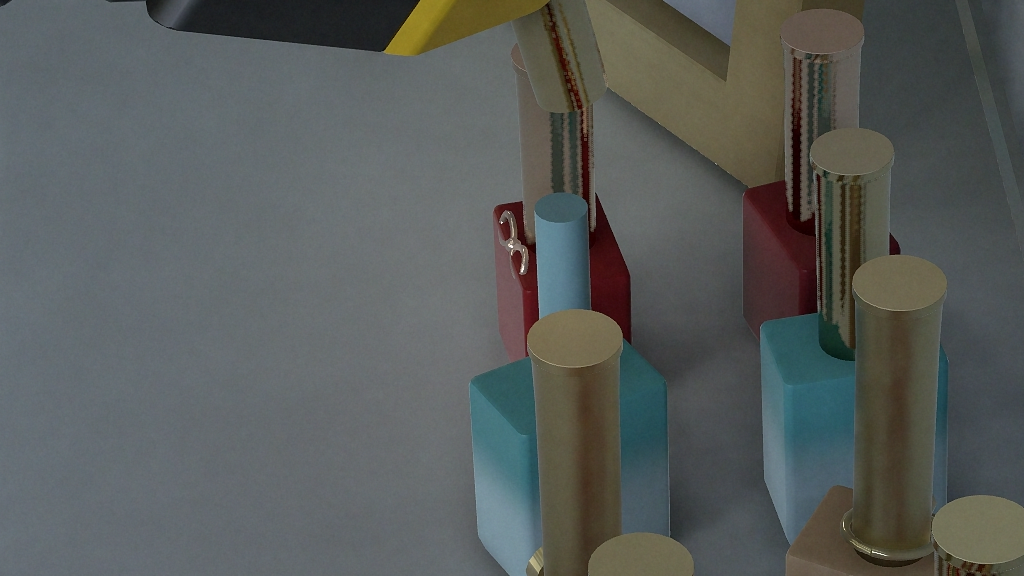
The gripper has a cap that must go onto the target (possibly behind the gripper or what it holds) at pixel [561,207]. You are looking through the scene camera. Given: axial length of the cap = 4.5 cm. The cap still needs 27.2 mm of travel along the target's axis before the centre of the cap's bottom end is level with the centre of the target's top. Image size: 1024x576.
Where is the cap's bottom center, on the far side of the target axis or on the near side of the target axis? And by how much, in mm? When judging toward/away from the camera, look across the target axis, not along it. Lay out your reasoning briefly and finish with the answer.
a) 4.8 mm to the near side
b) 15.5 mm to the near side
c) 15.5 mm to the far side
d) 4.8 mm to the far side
Bottom at (572, 90), target at (561, 207)
Gap along the axis ≈ 27.2 mm
Pushed straight on, it lands at (576, 222)
Its miss has a component of 15.9 px to the near side
Scale that way ≈ 3.3 px/mm
Offset = 15.9 / 3.3 = 4.8 mm
Final answer: a

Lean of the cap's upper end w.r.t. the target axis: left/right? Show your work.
Bottom at (572, 90)
10 mm back along its center line: (557, 42)
If it were straight, that would be at (570, 39)
The difference has a component of 13.2 px left
At about 6.01 px/mm, that's 13.2 / 6.01 = 2.2 mm
Its upper end leans asin(2.2 / 10) = 13° that way, so its bottom points right
Final answer: Left

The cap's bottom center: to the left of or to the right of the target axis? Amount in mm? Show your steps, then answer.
Bottom at (572, 90), target at (561, 207)
Gap along the axis ≈ 27.2 mm
Pushed straight on, it lands at (576, 222)
Its miss has a component of 15.4 px right
Scale that way ≈ 5.77 px/mm
Offset = 15.4 / 5.77 = 2.7 mm
Final answer: Right, 2.7 mm
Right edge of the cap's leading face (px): (608, 82)
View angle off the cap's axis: 57°
